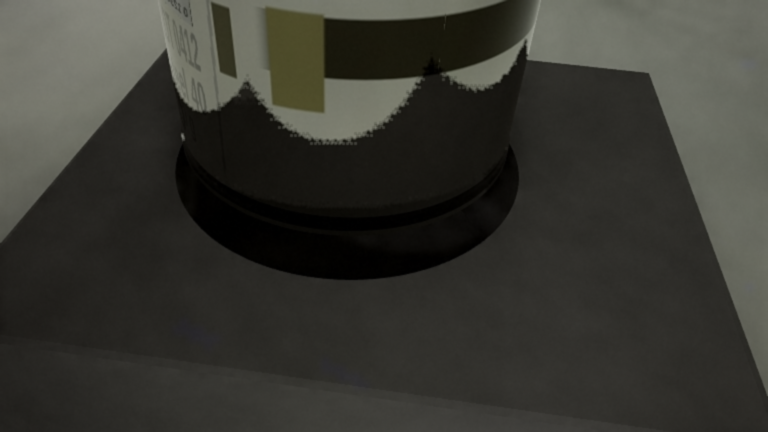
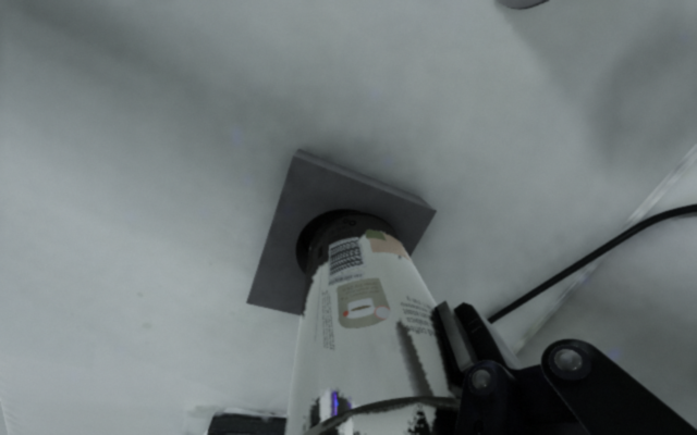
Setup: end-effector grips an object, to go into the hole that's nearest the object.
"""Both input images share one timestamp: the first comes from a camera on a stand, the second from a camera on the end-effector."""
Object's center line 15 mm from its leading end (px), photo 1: (349, 66)
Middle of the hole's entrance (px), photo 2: (343, 252)
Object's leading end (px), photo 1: (348, 124)
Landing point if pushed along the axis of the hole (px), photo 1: (348, 130)
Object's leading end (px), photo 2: (355, 254)
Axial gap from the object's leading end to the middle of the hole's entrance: 1.5 mm
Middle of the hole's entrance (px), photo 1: (350, 155)
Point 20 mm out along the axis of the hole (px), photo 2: (344, 267)
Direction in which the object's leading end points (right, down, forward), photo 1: [-0.06, 0.74, 0.67]
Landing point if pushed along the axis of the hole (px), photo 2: (354, 253)
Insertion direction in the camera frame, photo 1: [-0.05, 0.74, 0.67]
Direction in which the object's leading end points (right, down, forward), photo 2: [-0.08, -0.40, 0.91]
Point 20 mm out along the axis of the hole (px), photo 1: (351, 74)

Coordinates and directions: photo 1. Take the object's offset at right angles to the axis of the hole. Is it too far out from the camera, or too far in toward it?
Too far out from the camera, 9.7 mm.

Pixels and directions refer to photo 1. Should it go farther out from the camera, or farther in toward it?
Farther in toward the camera, 9.7 mm.
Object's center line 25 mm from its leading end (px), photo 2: (358, 273)

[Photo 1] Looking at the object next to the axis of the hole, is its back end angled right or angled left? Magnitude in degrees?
0°
